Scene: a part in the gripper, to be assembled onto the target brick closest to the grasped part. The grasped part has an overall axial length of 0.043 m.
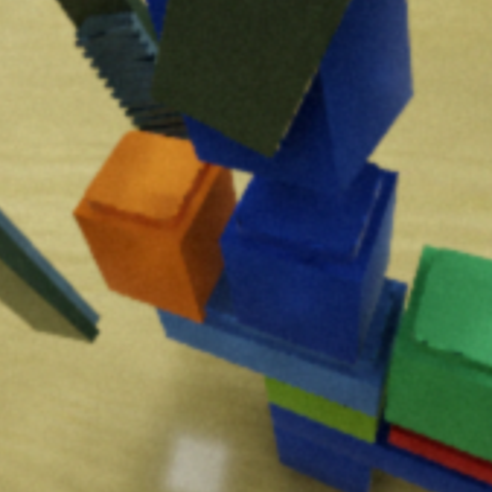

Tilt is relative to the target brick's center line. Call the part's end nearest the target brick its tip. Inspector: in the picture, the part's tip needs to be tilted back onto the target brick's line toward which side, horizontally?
Left

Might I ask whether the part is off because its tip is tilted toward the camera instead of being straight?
Yes

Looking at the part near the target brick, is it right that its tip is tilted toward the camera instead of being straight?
Yes

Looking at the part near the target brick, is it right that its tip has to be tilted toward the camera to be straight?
No

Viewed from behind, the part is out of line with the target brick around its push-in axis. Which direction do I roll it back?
Counterclockwise

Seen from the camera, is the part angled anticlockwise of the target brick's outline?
No
